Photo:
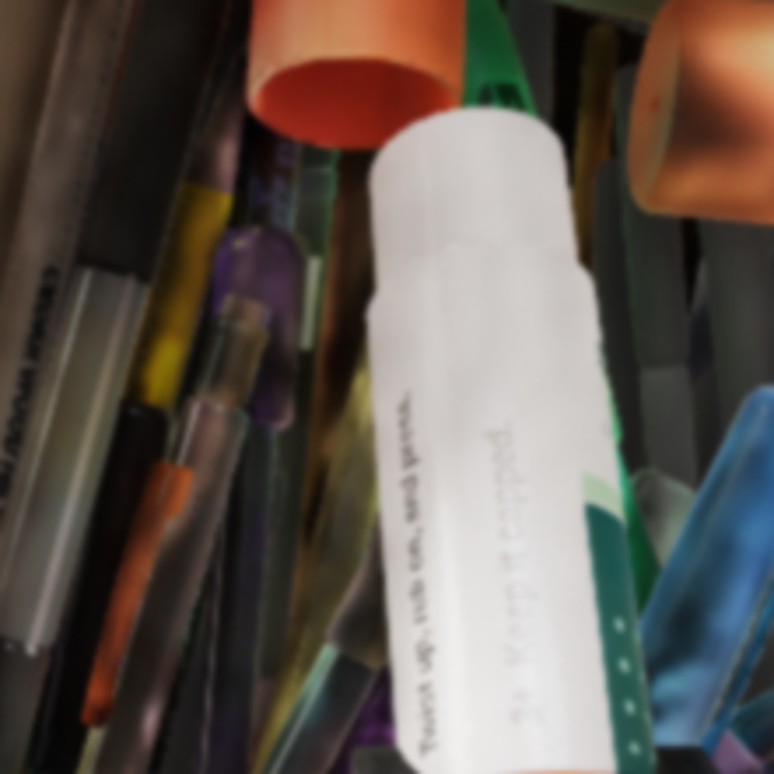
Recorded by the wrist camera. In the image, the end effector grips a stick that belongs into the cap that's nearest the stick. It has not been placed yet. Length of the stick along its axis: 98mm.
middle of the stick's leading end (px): (466, 173)
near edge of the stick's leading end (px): (469, 107)
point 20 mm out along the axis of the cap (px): (346, 262)
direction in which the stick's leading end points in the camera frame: [-0.04, -0.93, 0.36]
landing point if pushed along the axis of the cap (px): (469, 105)
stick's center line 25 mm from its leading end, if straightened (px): (458, 374)
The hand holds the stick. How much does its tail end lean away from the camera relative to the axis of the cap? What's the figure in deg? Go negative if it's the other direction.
-15
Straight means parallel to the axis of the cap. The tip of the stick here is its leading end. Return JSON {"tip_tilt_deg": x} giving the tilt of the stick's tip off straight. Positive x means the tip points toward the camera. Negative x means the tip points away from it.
{"tip_tilt_deg": -15}
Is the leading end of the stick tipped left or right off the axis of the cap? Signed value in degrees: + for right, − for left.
-6
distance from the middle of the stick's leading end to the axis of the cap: 14.0 mm
